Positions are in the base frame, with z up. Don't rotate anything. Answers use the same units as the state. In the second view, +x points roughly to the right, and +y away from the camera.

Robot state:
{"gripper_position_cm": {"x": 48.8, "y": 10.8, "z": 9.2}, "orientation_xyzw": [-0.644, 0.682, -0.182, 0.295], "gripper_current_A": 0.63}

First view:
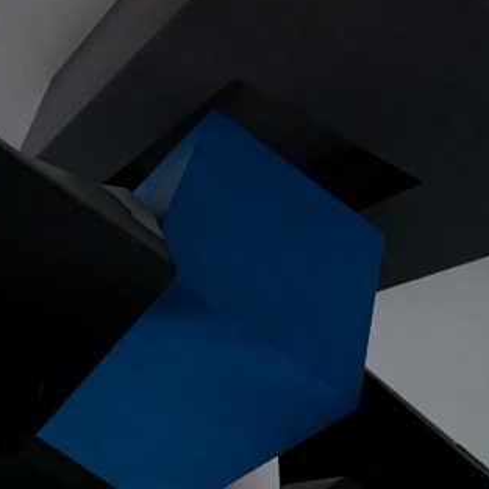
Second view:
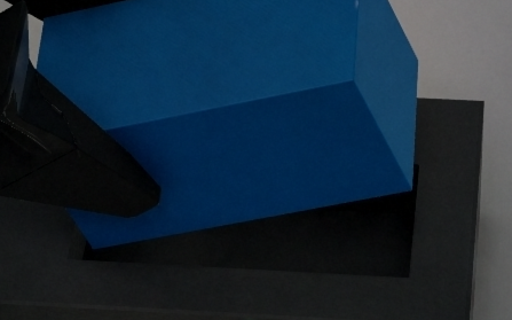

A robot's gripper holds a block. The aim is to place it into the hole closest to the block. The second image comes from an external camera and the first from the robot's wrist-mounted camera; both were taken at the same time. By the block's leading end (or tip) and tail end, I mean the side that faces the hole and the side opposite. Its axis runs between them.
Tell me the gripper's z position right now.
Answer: 9.2 cm
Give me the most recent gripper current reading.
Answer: 0.63 A
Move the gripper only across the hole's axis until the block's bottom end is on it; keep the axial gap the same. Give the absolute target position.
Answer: {"x": 48.5, "y": 11.0, "z": 9.2}
